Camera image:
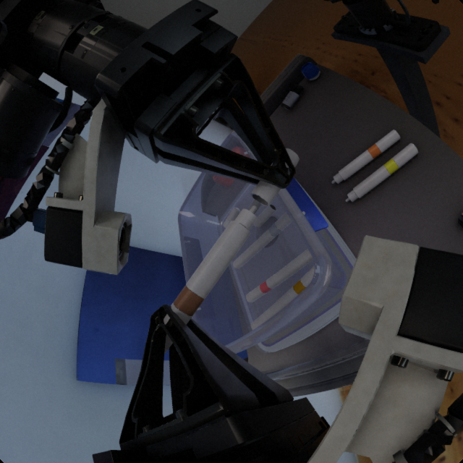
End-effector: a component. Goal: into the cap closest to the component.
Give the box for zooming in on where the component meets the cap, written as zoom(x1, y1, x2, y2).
zoom(200, 160, 300, 260)
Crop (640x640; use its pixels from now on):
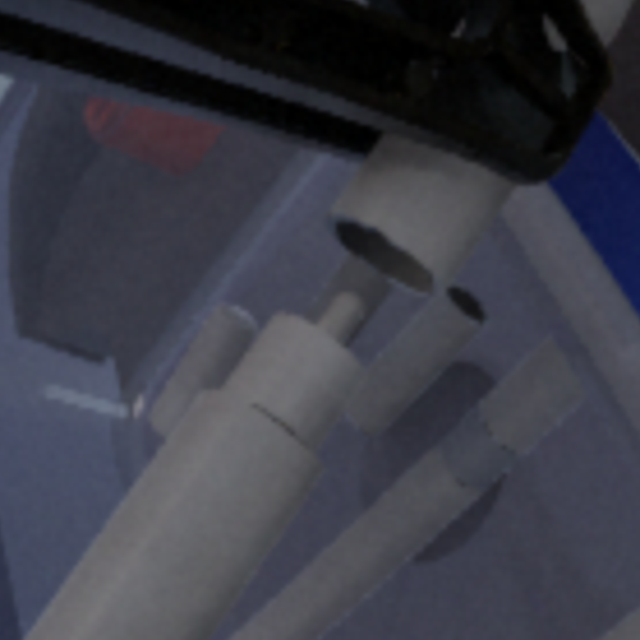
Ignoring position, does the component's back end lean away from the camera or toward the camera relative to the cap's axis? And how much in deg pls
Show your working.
If it were straight, the component would be seen about 77° from end-on
It's seen about 71° from end-on
Its back end leans 77 - 71 = 6° toward the camera, so its leading end points away from the camera
=> Toward, 6 deg
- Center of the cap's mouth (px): [383, 256]
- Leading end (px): [356, 295]
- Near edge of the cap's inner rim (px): [392, 243]
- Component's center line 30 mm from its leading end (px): [170, 562]
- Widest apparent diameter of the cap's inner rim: 118 px
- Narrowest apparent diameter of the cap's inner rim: 29 px
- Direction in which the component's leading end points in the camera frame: [0.57, -0.80, 0.18]
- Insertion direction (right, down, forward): [0.57, -0.82, 0.06]
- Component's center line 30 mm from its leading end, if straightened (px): [171, 565]
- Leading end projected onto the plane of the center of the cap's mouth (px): [383, 256]
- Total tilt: 6 deg
